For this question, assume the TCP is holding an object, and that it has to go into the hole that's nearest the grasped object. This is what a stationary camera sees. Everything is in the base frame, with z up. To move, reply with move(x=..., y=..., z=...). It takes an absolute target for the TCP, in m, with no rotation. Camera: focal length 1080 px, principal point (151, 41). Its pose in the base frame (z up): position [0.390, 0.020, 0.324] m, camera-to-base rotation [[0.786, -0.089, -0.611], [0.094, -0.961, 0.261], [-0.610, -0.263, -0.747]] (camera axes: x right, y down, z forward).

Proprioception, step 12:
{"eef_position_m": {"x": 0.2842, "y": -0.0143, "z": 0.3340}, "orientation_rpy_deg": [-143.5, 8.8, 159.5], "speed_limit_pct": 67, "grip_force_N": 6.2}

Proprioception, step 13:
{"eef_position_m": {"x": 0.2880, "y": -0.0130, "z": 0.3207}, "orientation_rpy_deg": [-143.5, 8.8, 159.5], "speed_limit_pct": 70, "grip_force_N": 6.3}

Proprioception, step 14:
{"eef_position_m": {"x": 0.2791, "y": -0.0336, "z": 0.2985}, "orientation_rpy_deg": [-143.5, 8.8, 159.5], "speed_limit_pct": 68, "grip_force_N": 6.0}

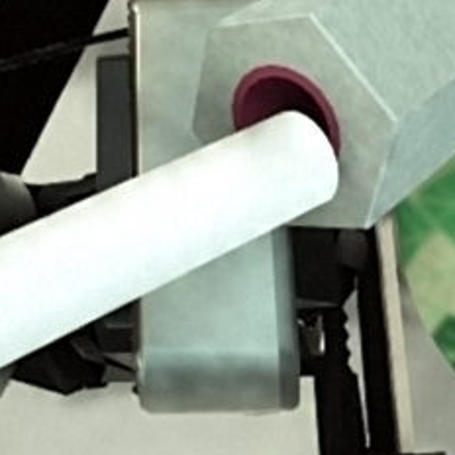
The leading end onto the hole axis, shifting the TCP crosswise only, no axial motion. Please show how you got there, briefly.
Now at {"x": 0.2791, "y": -0.0336, "z": 0.2985}
Move by {"x": -0.0047, "y": 0.0023, "z": 0.0009}
x: 0.2791 - 0.0047 = 0.2744
y: -0.0336 + 0.0023 = -0.0313
z: 0.2985 + 0.0009 = 0.2994
Answer: move(x=0.2744, y=-0.0313, z=0.2994)
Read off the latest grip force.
6.0 N
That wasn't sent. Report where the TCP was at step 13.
{"x": 0.2880, "y": -0.0130, "z": 0.3207}
